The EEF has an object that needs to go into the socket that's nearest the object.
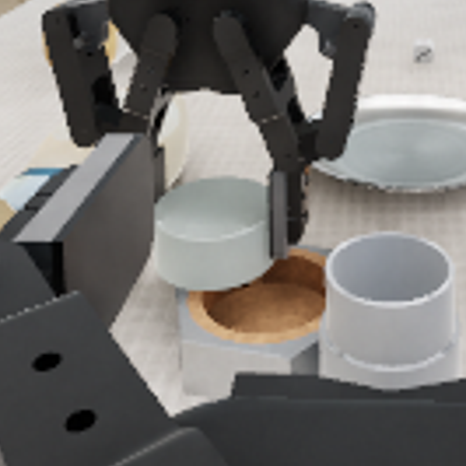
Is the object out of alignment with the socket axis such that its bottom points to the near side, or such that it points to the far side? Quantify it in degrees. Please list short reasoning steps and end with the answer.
If it were straight, the object would be seen about 60° from end-on
It's seen about 59° from end-on
Its top leans 60 - 59 = 1° to the near side, so its bottom points to the far side
Answer: Far side, 1°
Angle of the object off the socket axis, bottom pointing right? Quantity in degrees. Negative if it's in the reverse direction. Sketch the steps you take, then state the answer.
Bottom at [217, 254]
20 mm back along its center line: [215, 209]
If it were straight, that would be at [215, 208]
The difference has a component of 0.2 px left
At about 2.42 px/mm, that's 0.2 / 2.42 = 0.1 mm
Its top leans asin(0.1 / 20) = 0° that way
Answer: 0
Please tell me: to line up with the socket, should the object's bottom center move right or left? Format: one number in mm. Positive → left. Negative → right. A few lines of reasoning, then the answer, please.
Bottom at [217, 254], socket at [268, 290]
Gap along the axis ≈ 4.4 mm
Pushed straight in, it lands at [217, 263]
Its miss has a component of 50.8 px left
Scale that way ≈ 2.46 px/mm
Offset = 50.8 / 2.46 = 20.7 mm
Answer: -20.7
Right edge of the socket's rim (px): [334, 284]
